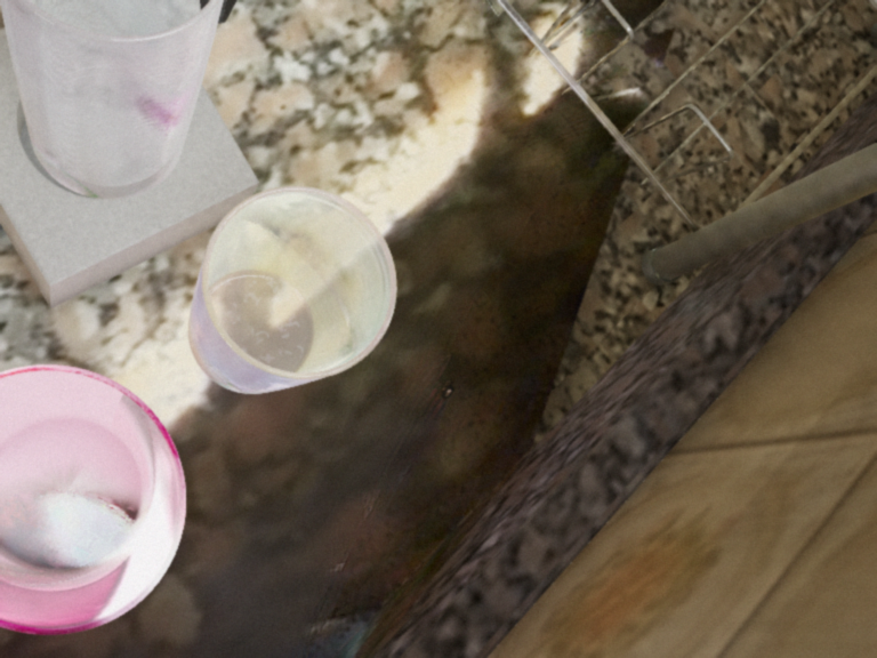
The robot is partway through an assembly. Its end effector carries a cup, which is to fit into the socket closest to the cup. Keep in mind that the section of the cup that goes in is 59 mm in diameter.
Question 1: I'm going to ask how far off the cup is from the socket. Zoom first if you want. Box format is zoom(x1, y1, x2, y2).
zoom(0, 0, 350, 350)
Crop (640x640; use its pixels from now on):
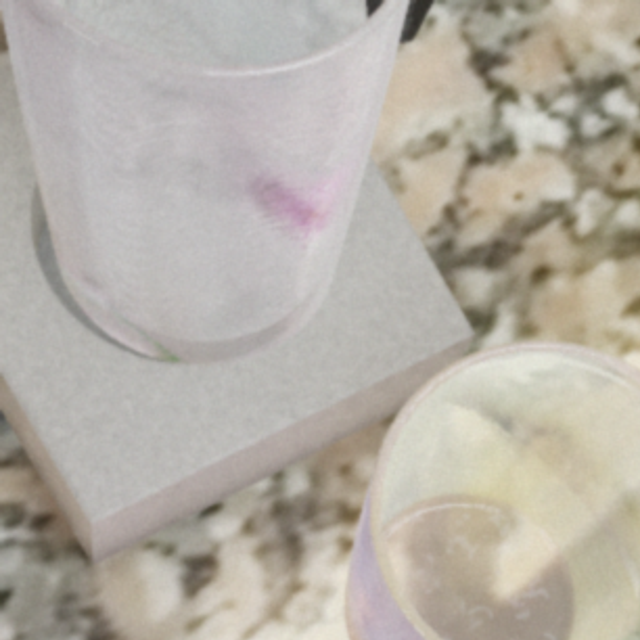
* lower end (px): (197, 248)
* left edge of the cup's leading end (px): (57, 230)
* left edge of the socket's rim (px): (31, 202)
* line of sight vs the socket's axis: 20 deg
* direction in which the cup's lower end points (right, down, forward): [-0.29, 0.33, 0.90]
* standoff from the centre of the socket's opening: 17.8 mm
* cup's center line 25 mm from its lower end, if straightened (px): (202, 206)
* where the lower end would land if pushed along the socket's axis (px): (194, 276)
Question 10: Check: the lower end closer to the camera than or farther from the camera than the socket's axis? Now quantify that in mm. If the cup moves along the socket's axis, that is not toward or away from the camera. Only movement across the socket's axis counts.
10.8 mm closer
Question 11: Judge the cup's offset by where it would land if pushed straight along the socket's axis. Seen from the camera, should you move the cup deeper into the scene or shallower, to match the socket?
Deeper
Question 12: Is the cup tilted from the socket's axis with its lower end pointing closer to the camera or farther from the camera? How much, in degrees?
10 deg closer
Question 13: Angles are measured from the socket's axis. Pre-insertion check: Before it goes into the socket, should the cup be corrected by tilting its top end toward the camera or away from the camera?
Its top end should be tilted 10° toward the camera.
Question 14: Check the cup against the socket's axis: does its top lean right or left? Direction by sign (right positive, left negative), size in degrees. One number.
-2
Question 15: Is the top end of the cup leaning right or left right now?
Left
